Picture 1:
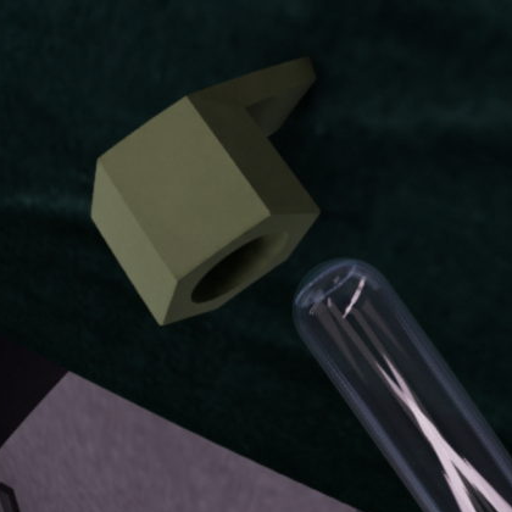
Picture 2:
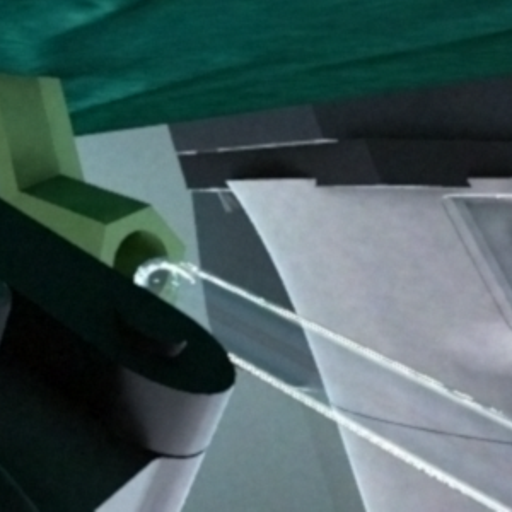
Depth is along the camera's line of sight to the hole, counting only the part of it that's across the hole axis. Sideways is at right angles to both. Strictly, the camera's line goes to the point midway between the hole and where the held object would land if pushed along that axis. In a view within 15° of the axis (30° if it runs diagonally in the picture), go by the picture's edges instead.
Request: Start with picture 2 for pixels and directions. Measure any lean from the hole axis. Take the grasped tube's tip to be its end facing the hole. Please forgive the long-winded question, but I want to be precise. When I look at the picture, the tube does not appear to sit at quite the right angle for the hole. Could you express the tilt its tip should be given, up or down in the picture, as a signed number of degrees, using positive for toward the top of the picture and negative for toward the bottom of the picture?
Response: -5°
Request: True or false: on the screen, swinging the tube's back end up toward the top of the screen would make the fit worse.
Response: False
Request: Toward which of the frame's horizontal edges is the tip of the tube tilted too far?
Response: Toward the top edge
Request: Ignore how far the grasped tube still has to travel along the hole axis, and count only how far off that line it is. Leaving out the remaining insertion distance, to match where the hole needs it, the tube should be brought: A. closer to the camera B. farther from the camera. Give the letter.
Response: B
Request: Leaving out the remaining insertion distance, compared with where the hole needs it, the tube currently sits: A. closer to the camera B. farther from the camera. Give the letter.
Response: A
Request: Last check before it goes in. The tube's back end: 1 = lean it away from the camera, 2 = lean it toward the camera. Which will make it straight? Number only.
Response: 1
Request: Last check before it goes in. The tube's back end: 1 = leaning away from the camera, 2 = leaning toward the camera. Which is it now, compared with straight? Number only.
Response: 2
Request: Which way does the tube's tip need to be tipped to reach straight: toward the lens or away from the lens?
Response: Toward the lens, by 2°.
